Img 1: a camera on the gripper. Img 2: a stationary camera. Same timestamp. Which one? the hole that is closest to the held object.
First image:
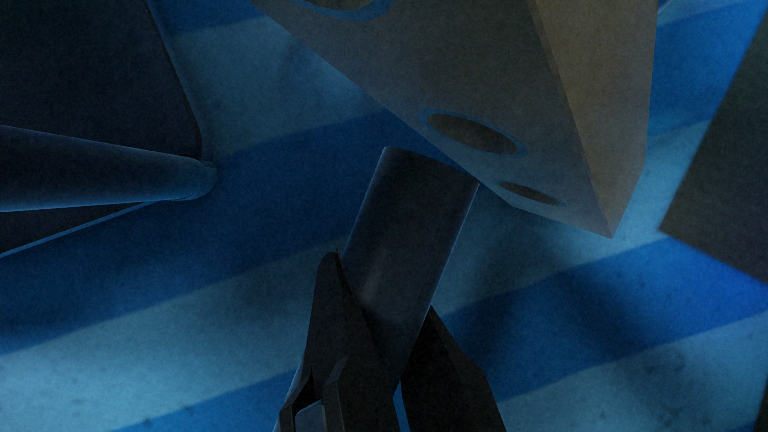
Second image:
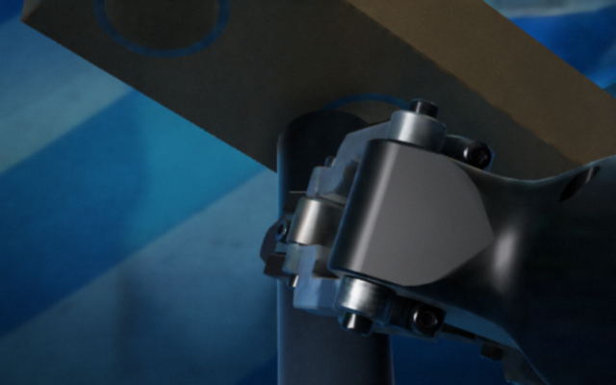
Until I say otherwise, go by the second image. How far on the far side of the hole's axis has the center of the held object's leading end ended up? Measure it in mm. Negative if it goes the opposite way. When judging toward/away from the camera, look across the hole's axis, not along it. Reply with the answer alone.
-13
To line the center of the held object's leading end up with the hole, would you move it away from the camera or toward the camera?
Away
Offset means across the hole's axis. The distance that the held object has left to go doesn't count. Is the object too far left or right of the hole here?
left
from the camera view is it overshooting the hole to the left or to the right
to the left
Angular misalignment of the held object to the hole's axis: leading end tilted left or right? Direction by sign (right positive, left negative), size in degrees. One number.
-0.6
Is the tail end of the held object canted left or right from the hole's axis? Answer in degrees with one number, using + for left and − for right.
-0.6
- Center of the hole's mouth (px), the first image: [470, 135]
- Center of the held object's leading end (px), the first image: [430, 166]
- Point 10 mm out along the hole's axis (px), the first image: [458, 165]
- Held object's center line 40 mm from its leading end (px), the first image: [375, 304]
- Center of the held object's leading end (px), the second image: [327, 145]
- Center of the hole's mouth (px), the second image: [367, 137]
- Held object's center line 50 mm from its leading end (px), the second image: [332, 292]
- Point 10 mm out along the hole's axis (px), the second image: [368, 163]
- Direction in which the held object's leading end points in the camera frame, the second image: [-0.02, -0.74, 0.68]
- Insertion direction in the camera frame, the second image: [-0.01, -0.74, 0.67]
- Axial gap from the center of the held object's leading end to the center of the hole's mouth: 15 mm
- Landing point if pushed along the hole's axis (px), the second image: [326, 105]
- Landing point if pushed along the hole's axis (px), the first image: [453, 112]
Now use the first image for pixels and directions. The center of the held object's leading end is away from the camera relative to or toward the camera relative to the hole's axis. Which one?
Toward
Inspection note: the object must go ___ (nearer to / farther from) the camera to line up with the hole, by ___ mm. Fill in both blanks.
Farther from, 16 mm
